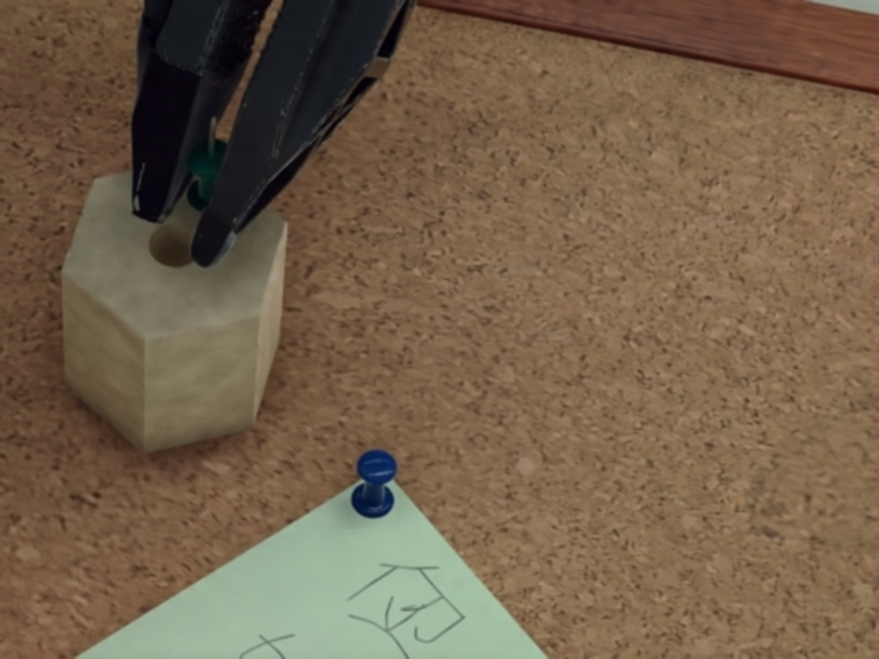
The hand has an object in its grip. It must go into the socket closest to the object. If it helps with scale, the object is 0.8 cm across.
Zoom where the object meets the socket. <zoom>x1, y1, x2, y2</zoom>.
<zoom>70, 80, 300, 310</zoom>
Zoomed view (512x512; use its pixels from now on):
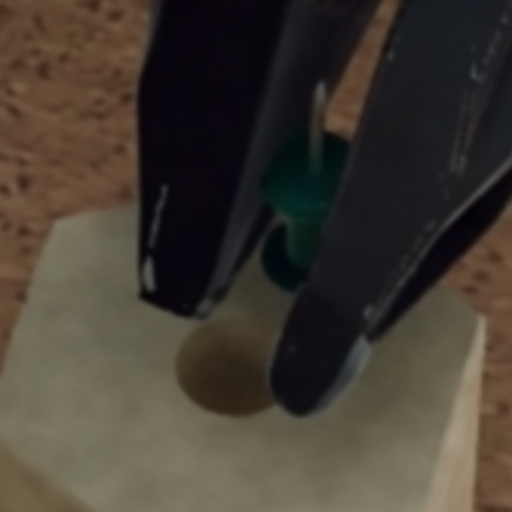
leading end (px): [306, 265]
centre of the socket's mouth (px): [235, 367]
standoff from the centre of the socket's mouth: 8.2 mm
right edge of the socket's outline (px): [295, 368]
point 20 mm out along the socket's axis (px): [238, 212]
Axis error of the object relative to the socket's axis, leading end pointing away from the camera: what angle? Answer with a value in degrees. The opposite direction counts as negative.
2
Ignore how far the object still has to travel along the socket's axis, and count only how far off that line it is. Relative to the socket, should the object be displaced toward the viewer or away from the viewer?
Toward the viewer
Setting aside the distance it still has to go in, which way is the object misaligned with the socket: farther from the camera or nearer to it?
Farther
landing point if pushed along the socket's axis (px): [304, 328]
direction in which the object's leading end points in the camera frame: [-0.11, 0.52, 0.85]
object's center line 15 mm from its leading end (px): [315, 152]
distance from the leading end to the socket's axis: 6.4 mm
